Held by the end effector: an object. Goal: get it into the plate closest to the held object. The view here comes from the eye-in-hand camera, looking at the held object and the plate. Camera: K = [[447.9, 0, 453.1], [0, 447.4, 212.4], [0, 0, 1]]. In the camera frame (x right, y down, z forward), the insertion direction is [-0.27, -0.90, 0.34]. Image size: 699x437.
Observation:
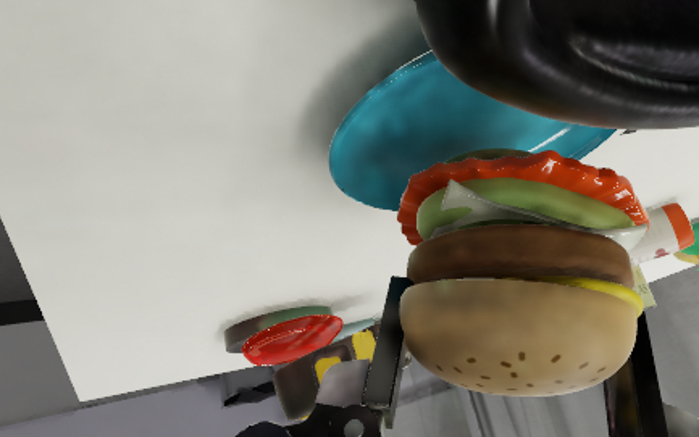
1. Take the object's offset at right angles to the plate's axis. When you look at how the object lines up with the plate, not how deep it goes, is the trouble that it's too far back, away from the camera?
Yes
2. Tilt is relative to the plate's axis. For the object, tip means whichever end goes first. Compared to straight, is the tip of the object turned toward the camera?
No
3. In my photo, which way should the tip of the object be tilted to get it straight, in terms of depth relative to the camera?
Toward the camera
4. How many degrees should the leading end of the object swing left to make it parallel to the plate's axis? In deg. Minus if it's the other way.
+18
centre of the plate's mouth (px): [490, 145]
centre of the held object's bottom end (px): [500, 183]
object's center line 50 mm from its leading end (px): [495, 333]
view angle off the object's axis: 60°
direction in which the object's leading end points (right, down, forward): [0.07, -0.90, 0.43]
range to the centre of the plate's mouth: 14.3 cm
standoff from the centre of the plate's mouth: 7.9 mm
